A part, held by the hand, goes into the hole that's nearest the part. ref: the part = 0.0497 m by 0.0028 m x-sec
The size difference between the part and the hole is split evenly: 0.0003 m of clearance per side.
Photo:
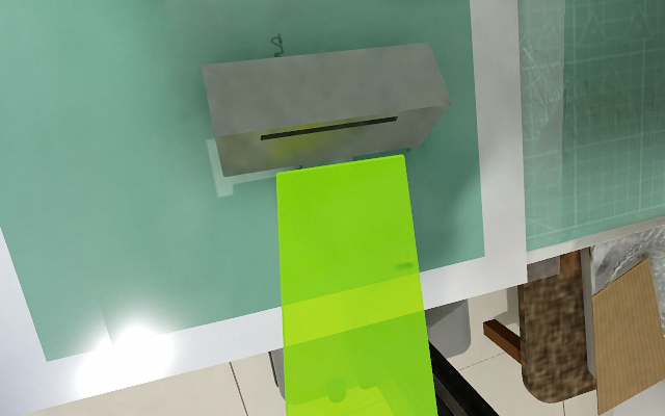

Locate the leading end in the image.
(338,164)
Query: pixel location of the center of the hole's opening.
(331,127)
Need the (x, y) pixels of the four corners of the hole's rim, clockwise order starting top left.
(260,135), (398,115), (396,121), (260,140)
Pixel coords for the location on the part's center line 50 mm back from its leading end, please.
(349,297)
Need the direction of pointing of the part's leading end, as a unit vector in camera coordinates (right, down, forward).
[-0.07, -0.96, 0.26]
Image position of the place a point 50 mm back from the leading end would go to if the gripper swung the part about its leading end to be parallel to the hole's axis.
(374,293)
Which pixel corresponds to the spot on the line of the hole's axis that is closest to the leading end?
(337,147)
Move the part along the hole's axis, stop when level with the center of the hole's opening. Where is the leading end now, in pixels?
(333,146)
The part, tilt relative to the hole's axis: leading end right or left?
right
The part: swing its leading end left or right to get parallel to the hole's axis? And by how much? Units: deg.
left, 10 degrees
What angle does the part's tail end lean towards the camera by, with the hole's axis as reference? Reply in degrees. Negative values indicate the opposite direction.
-1
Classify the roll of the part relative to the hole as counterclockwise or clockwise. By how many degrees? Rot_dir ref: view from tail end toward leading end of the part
counterclockwise, 21 degrees
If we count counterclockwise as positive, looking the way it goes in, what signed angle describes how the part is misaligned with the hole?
21°
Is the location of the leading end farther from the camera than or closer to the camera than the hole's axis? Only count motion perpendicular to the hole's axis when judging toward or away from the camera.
farther
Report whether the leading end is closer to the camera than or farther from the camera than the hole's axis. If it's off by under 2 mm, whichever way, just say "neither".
farther
